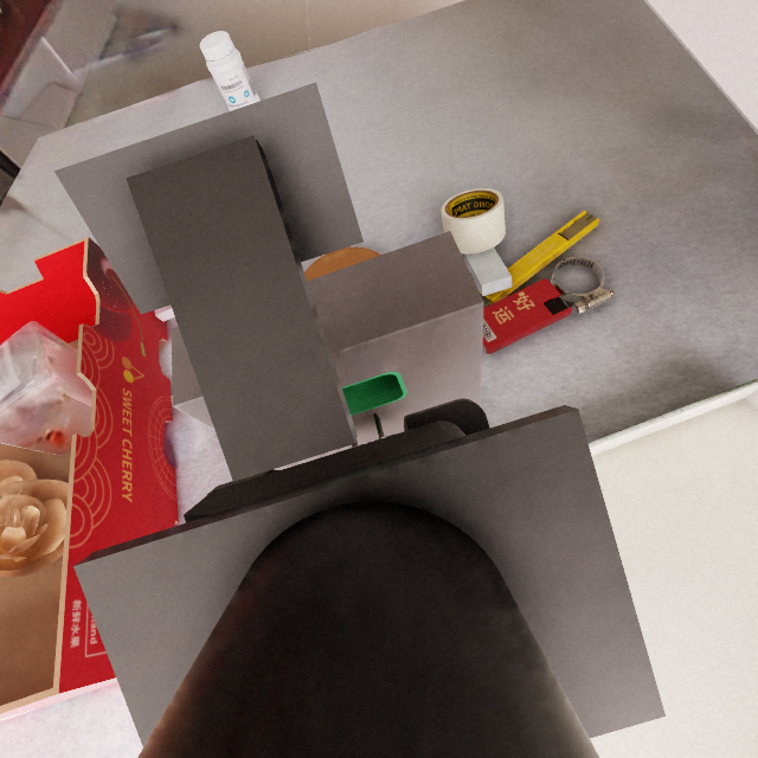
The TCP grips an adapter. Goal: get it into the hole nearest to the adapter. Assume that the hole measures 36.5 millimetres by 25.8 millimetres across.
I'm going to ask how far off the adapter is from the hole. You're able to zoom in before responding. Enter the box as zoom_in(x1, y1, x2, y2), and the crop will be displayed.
zoom_in(260, 310, 440, 490)
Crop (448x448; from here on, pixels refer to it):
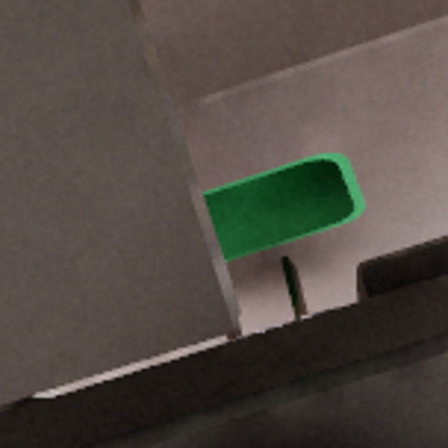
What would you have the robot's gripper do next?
Turn the adapter 3° clockwise, as seen from its tail end. Shift the adapter 21.5 mm towards the camera. Then guide it straight in.
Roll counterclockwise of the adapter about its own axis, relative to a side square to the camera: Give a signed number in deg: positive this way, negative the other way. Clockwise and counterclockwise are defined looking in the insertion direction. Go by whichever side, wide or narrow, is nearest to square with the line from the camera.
12
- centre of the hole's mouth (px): (244, 220)
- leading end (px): (255, 272)
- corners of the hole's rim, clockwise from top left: (115, 224), (333, 152), (359, 216), (167, 278)
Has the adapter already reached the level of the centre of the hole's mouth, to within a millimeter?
yes
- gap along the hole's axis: 0.7 mm
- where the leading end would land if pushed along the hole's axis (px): (254, 269)
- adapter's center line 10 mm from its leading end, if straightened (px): (267, 321)
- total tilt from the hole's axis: 1°
